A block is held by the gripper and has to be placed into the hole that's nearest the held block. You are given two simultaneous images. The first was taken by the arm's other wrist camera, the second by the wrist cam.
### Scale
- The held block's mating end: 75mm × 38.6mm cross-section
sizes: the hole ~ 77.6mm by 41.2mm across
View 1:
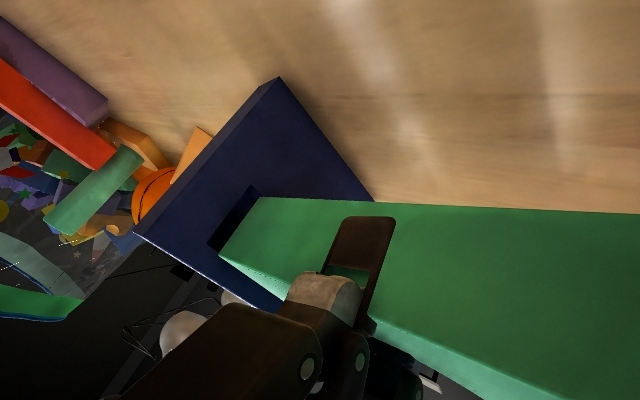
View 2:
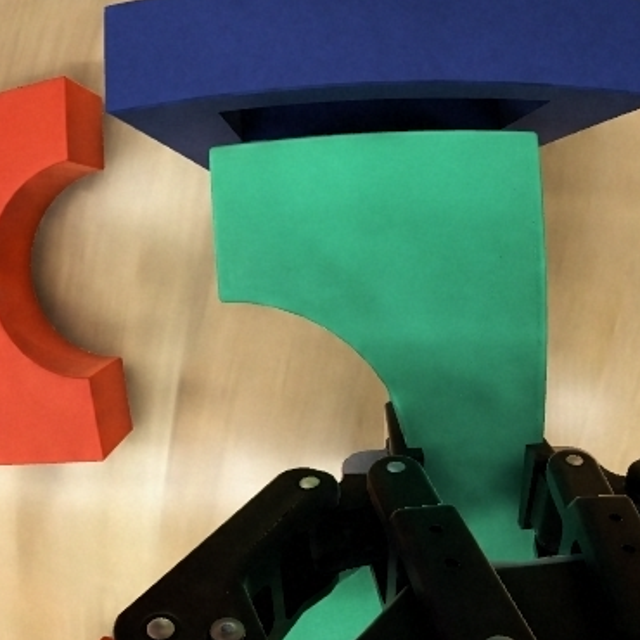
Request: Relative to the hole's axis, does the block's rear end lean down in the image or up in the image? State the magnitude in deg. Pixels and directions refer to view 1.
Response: 0 degrees
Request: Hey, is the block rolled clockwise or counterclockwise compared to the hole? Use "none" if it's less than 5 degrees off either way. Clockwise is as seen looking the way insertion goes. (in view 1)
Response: none
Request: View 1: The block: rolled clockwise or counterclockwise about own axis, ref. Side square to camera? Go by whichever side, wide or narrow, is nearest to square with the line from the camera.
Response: Clockwise
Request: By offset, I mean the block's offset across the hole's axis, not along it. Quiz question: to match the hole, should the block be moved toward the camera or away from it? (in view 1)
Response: Toward it
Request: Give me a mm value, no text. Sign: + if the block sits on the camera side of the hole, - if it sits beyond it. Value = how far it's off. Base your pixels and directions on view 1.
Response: -2.3
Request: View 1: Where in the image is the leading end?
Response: [283, 260]
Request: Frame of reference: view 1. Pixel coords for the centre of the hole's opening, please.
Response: [275, 249]
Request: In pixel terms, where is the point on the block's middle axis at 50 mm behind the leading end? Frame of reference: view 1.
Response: [343, 278]
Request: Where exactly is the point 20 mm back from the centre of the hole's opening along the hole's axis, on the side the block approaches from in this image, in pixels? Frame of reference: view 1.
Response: [294, 254]
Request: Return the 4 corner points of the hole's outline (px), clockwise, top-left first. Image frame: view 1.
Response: [250, 183], [325, 254], [296, 307], [205, 243]
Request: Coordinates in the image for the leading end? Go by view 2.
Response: [370, 143]
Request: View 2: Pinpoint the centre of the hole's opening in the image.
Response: [381, 117]
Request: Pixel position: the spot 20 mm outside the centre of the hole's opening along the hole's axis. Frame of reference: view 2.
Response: [386, 191]
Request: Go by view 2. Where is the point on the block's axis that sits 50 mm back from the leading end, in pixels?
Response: [382, 337]
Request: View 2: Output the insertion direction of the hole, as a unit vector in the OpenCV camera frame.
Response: [-0.07, -0.97, -0.24]
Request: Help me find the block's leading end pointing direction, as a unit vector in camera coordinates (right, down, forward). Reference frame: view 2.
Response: [-0.07, -0.97, -0.24]
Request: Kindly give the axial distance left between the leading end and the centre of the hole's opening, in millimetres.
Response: 7.7 mm
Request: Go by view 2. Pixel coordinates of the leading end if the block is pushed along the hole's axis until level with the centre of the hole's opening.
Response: [368, 114]
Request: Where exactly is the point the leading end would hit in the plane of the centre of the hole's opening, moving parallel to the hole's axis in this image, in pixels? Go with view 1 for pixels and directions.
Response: [275, 258]
